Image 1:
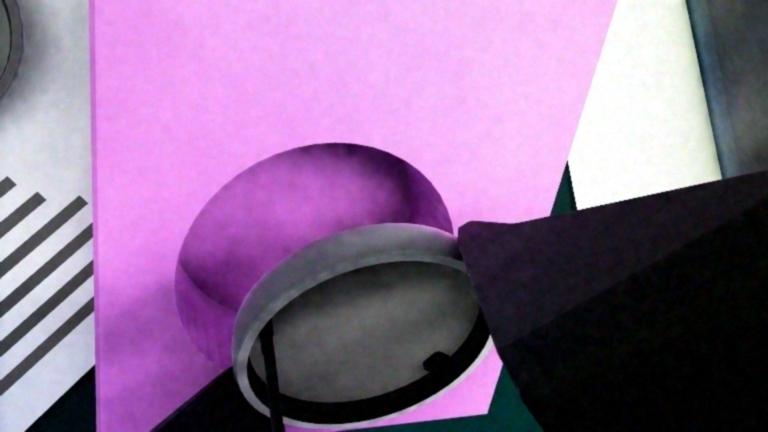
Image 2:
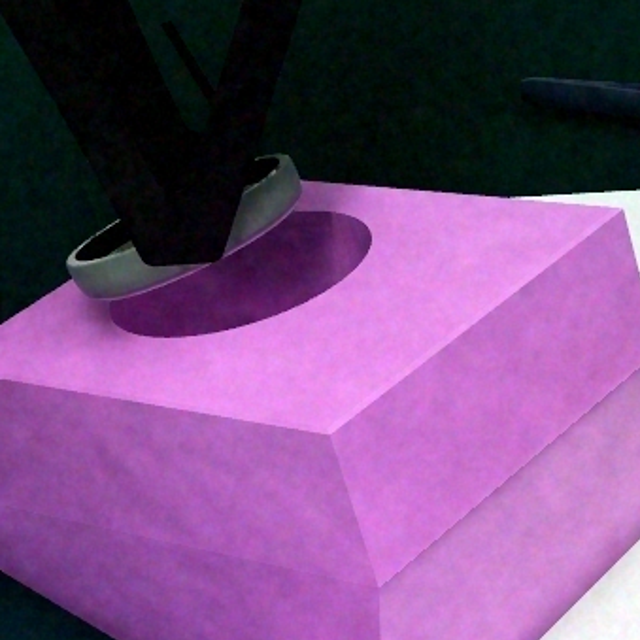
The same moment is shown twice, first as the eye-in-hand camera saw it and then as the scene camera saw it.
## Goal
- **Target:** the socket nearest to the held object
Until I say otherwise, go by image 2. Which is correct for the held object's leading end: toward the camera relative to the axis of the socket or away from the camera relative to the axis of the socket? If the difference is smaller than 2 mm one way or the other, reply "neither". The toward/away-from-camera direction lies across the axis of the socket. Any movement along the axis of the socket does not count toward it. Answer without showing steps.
neither
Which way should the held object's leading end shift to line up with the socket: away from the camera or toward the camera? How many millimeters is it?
away, 1.2 mm
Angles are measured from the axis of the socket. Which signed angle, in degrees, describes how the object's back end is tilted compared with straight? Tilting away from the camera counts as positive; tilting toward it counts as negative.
+11°
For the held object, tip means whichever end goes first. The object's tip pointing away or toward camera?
toward
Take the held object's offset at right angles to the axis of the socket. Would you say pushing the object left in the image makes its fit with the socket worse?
Yes
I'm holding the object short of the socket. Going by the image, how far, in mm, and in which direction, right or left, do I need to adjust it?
6.5 mm, right
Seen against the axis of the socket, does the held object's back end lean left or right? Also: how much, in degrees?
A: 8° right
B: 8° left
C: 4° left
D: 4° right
B
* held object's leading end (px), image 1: (362,312)
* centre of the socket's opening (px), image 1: (324,277)
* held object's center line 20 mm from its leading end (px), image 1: (392,406)
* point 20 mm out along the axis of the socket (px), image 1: (353,341)
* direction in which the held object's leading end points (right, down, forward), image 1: [-0.26, -0.64, 0.72]
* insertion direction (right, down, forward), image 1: [-0.32, -0.44, 0.84]
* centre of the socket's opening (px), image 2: (240,271)
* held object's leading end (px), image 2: (197,249)
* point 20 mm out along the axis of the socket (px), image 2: (210,180)
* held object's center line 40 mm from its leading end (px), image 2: (104,64)
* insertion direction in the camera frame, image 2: [0.23, 0.87, 0.43]
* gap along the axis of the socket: 7.7 mm
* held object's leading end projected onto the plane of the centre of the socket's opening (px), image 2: (209,284)
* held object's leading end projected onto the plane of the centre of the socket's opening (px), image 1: (351,290)
